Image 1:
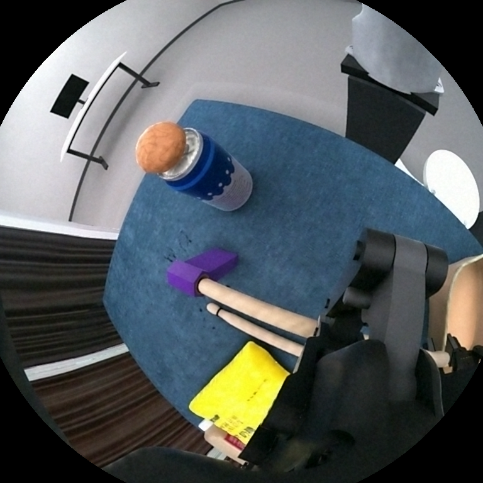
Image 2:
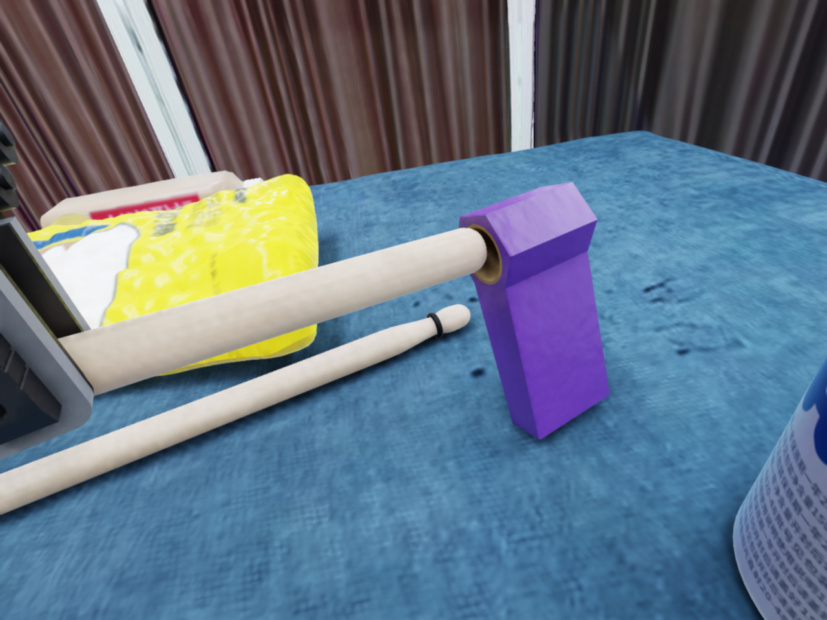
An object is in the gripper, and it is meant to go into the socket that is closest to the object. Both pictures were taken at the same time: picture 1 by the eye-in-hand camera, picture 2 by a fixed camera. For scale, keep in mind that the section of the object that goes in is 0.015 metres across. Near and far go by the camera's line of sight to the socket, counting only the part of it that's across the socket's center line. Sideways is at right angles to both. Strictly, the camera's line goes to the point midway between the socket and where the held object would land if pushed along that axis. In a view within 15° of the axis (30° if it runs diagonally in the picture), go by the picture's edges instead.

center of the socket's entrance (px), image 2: (481, 255)
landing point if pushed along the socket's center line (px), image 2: (483, 245)
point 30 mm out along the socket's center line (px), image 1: (228, 295)
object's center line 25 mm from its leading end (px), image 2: (413, 266)
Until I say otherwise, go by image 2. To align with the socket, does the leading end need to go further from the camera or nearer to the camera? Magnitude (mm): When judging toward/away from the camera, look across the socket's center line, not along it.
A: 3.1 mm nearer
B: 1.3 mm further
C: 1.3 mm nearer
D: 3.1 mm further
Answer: D
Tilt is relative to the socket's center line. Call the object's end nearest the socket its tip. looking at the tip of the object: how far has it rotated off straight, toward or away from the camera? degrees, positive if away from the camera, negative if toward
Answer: +3°
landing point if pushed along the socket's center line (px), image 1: (200, 283)
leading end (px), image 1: (201, 284)
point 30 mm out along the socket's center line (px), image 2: (404, 286)
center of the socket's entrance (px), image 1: (202, 284)
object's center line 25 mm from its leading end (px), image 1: (222, 293)
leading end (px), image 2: (479, 247)
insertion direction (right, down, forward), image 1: [-0.88, -0.22, 0.43]
